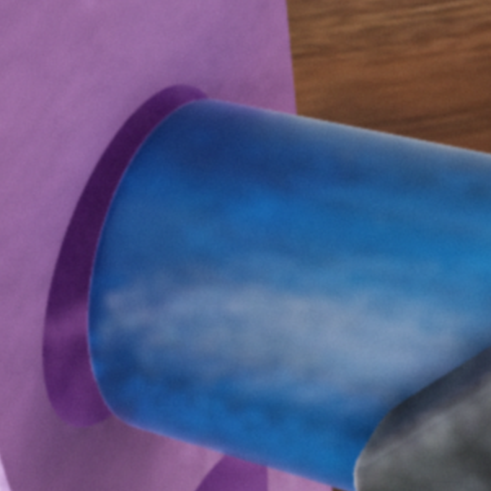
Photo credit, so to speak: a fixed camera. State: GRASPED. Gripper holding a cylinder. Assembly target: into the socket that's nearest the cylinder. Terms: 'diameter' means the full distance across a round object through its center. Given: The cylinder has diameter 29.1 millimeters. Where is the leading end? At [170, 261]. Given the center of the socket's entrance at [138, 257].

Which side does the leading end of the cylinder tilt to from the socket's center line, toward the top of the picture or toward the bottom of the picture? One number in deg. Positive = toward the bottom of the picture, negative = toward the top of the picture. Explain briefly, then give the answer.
Leading end at [170, 261]
20 mm back along its center line: [384, 315]
If it were straight, that would be at [384, 337]
The difference has a component of 20.6 px toward the top of the picture
At about 12.24 px/mm, that's 20.6 / 12.24 = 1.7 mm
Its back end leans asin(1.7 / 20) = 5° that way, so its leading end points toward the bottom of the picture
Final answer: +5
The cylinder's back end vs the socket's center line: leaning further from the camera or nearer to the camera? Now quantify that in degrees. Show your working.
Leading end at [170, 261]
20 mm back along its center line: [384, 315]
If it were straight, that would be at [384, 337]
The difference has a component of 5.1 px nearer to the camera
At about 3.32 px/mm, that's 5.1 / 3.32 = 1.5 mm
Its back end leans asin(1.5 / 20) = 4° that way, so its leading end points further from the camera
Final answer: 4° nearer
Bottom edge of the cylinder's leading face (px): [126, 424]
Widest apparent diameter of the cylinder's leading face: 336 px
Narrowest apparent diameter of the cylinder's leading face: 150 px
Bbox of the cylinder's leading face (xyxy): [81, 96, 248, 423]
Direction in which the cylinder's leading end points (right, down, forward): [-0.84, -0.21, 0.50]
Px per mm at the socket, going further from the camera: 4.5
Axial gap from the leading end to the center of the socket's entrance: 3.0 mm
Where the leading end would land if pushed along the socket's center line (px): [140, 250]
